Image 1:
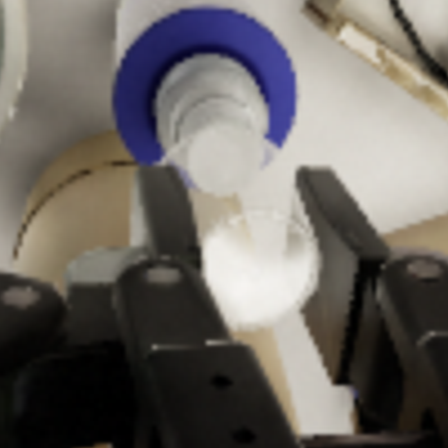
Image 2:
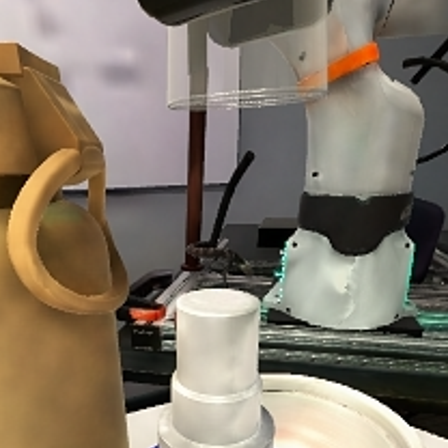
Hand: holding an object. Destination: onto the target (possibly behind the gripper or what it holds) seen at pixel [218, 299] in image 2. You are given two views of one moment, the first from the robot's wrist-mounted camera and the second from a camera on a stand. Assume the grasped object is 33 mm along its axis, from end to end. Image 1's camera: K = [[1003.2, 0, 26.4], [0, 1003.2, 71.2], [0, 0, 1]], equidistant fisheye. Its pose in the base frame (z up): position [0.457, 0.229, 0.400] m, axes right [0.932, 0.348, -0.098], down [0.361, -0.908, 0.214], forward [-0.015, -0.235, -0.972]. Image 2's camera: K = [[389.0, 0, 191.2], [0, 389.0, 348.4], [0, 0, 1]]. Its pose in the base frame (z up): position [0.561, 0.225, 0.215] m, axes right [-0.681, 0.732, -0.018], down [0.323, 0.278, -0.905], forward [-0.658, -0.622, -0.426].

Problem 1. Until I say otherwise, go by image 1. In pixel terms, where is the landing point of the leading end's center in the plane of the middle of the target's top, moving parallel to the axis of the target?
[207, 143]
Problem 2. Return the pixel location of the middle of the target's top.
[224, 158]
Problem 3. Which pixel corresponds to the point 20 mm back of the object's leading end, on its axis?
[240, 239]
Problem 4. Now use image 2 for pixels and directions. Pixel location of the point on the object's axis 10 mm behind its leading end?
[245, 31]
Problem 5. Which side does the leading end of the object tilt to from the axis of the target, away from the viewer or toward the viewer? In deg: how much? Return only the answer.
4° away
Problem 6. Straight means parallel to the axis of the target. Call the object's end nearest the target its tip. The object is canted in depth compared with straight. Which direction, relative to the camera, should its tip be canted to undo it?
Toward the camera
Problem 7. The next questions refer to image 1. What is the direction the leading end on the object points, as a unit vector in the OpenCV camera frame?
[0.02, -0.23, 0.97]
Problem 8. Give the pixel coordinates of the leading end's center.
[221, 197]
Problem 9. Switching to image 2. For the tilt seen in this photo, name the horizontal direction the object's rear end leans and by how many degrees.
Left, 2°
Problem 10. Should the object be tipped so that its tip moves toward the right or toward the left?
Its tip should move toward the left.
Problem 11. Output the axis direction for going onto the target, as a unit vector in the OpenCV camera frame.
[0.02, 0.90, 0.43]
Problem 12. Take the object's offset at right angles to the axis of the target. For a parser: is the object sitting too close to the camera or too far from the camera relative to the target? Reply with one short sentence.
It is too far from the camera.
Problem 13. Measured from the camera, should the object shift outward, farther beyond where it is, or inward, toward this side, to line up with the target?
Inward
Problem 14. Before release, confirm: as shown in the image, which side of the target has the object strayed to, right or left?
Right
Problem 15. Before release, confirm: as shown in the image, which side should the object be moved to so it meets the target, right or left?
Left
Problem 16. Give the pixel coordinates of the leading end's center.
[245, 103]
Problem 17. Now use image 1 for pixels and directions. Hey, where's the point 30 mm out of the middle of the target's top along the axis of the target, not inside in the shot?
[238, 205]
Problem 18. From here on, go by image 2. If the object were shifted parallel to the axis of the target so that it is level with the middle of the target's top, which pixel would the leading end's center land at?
[238, 296]
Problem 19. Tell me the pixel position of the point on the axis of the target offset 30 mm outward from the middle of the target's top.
[219, 135]
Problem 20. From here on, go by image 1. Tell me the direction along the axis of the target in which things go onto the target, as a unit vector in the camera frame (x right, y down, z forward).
[0.10, -0.21, 0.97]
